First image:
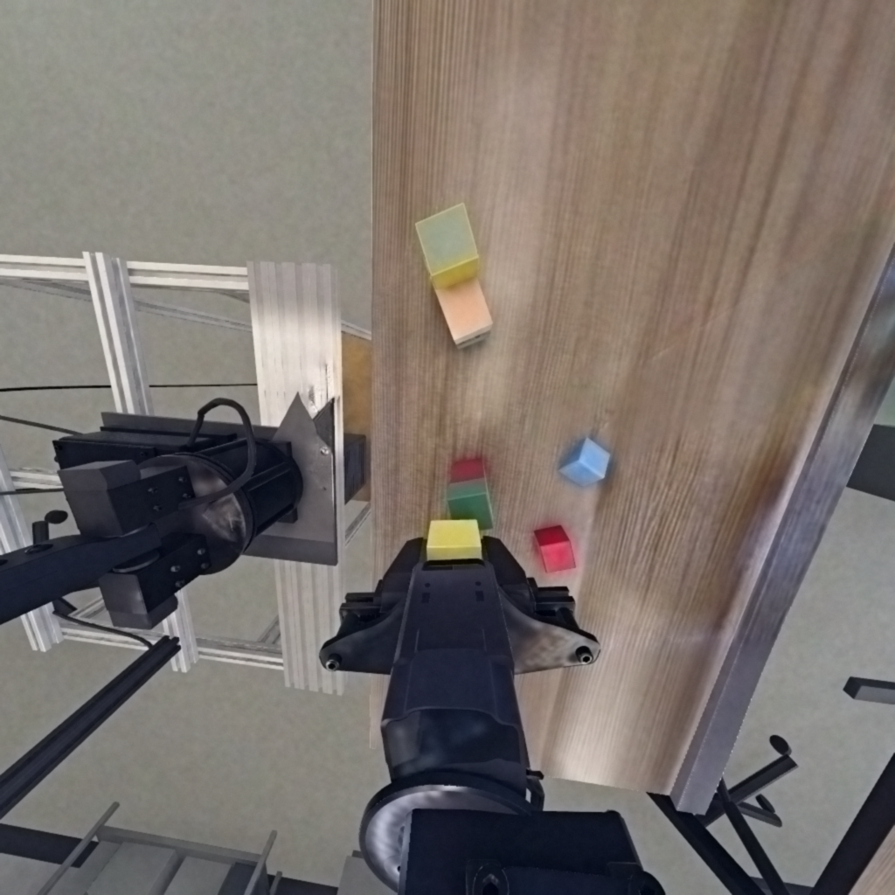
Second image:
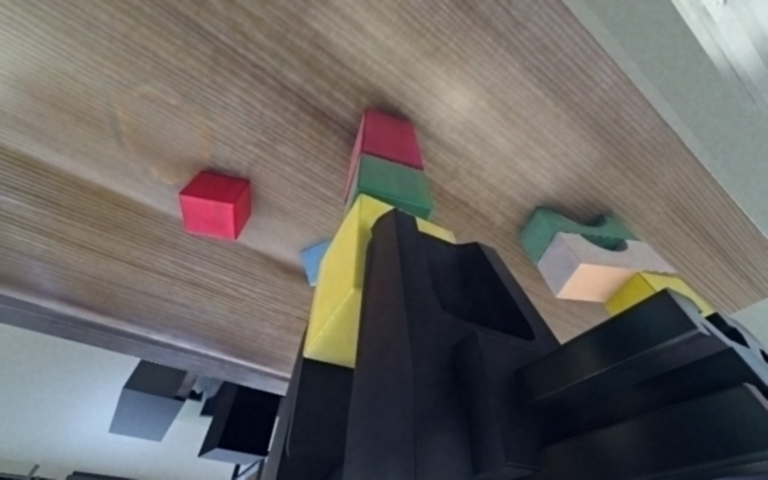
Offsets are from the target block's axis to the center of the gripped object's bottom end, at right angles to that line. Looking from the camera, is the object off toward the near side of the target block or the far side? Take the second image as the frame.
Near side
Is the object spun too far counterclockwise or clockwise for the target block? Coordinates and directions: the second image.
Clockwise
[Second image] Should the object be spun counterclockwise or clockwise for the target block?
Counterclockwise
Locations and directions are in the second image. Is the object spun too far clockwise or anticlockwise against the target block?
clockwise
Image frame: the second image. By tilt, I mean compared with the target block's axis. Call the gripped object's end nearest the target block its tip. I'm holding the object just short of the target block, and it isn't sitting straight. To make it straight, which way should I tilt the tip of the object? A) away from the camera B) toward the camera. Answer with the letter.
A
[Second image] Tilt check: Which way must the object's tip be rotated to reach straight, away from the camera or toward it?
The tip must be rotated 4° away from the camera.
